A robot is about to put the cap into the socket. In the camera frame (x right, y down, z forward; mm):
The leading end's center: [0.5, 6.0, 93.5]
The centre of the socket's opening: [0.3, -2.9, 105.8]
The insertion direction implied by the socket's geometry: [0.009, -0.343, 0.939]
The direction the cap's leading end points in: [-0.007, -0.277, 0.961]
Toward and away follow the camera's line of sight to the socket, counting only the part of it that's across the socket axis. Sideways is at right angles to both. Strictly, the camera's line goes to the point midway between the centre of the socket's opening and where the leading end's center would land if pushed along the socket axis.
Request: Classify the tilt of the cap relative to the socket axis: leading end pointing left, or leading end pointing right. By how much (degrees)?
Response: left, 1 degree
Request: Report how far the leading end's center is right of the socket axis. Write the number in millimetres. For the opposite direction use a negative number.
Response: 0.4
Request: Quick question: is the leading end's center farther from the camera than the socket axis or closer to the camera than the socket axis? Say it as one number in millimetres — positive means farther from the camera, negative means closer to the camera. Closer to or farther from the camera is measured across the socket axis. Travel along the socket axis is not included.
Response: 4.1
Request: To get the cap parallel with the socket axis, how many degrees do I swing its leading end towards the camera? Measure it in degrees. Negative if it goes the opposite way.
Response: 4
